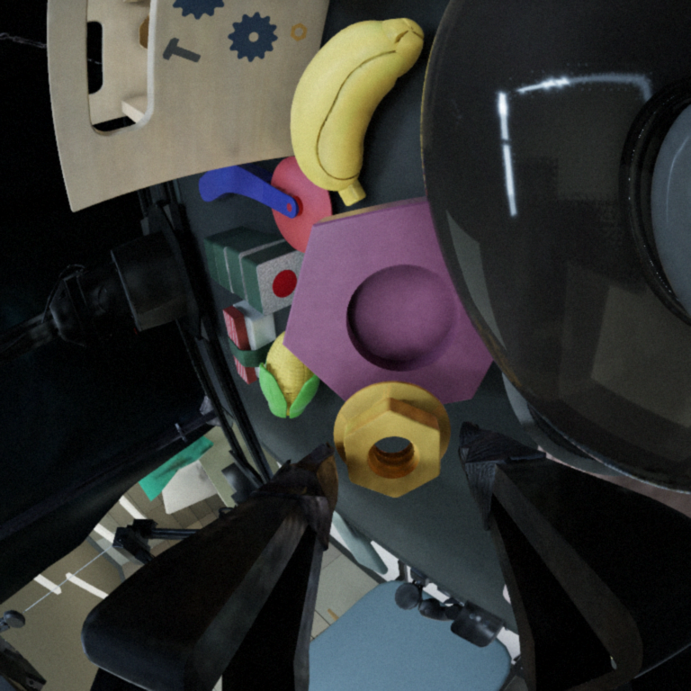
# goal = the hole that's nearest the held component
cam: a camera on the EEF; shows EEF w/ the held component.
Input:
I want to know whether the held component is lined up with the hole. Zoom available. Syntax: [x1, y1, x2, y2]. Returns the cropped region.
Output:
[190, 200, 560, 570]
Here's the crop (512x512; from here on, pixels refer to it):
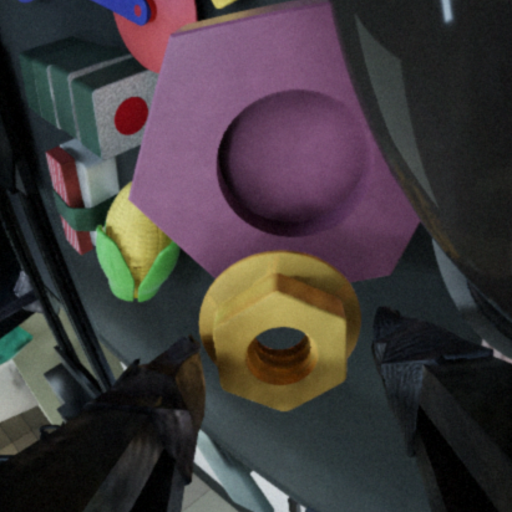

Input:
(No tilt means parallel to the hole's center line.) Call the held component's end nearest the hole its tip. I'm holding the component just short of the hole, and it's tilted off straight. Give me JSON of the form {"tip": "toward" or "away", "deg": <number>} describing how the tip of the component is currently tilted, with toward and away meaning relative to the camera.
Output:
{"tip": "away", "deg": 10.9}

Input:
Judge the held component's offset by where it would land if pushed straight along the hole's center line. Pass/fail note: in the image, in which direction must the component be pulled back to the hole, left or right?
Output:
Right

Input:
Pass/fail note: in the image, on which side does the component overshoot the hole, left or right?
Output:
Left

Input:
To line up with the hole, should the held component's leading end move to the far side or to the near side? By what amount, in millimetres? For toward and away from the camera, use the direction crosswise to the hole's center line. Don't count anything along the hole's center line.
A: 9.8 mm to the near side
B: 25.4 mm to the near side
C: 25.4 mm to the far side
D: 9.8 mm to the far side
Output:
B

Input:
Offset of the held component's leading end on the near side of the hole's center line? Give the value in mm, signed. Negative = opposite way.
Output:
-25.4
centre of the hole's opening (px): (296, 168)
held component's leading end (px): (280, 323)
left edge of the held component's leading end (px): (201, 332)
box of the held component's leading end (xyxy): [200, 249, 359, 386]
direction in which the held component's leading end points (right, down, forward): [0.10, -0.27, 0.96]
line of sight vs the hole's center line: 23.0 deg
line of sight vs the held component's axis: 30.6 deg
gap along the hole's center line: 22.5 mm
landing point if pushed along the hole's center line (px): (275, 264)
